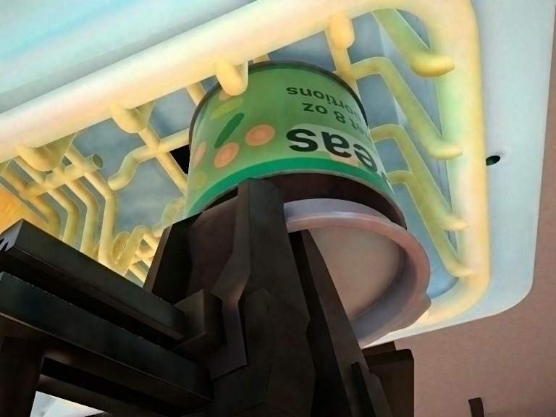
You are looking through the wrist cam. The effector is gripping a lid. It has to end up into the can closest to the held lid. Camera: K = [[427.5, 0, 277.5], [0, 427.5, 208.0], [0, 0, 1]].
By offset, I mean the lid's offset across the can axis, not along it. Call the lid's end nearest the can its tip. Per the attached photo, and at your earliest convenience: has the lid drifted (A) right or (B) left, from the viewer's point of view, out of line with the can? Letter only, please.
A
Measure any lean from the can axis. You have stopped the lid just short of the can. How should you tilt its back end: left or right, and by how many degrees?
Left, 4°
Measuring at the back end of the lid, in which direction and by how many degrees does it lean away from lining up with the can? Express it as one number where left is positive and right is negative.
-4°
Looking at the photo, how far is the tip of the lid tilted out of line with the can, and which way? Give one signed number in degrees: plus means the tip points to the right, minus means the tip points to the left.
-4°
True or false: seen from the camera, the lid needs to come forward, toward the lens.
True
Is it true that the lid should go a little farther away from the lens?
No
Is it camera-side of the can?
No.
